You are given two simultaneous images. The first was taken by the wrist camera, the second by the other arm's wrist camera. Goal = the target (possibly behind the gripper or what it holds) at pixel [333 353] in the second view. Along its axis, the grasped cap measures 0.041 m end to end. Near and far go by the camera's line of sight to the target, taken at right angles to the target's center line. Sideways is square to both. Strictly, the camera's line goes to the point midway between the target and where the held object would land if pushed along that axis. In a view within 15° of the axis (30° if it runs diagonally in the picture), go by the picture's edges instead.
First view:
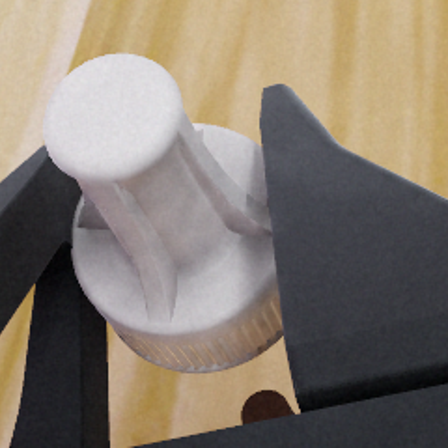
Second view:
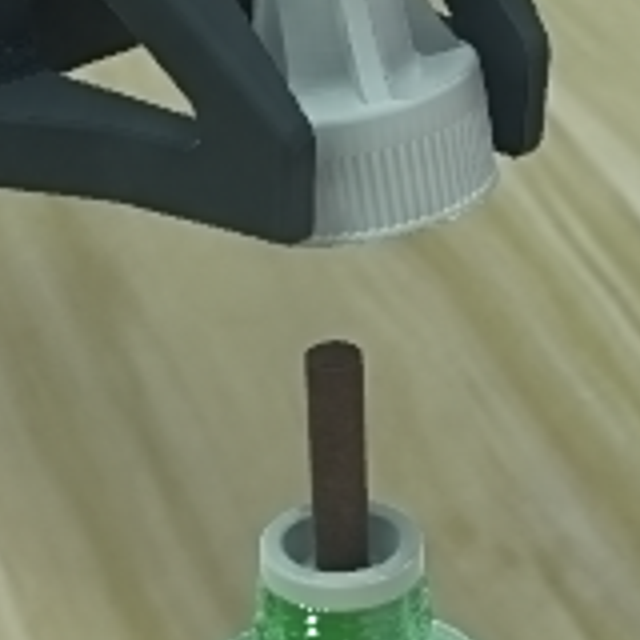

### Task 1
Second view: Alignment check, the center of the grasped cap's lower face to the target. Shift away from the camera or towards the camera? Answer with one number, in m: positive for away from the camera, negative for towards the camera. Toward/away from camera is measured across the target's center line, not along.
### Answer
0.0087
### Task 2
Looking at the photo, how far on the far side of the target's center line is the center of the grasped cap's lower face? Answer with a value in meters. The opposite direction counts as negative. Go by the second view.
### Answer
-0.0087
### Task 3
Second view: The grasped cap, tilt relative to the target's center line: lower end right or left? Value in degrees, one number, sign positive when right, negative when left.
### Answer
8
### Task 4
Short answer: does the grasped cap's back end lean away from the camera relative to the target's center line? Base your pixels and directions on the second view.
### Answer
yes
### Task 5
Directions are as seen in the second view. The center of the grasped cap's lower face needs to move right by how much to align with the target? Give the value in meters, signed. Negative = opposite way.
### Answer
-0.0051
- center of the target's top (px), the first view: x=264, y=411
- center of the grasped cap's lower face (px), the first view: x=205, y=265
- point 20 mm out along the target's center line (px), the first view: x=219, y=344
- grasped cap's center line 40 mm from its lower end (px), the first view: x=109, y=114
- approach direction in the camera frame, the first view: [0.36, 0.64, 0.68]
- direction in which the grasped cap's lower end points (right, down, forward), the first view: [0.28, 0.53, 0.80]
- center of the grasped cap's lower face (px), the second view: x=371, y=198
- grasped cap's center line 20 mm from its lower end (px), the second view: x=340, y=18
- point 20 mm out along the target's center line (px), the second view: x=327, y=195
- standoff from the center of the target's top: 0.0235 m
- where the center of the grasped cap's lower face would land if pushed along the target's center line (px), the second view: x=377, y=387
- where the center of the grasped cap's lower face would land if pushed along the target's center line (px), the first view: x=256, y=349
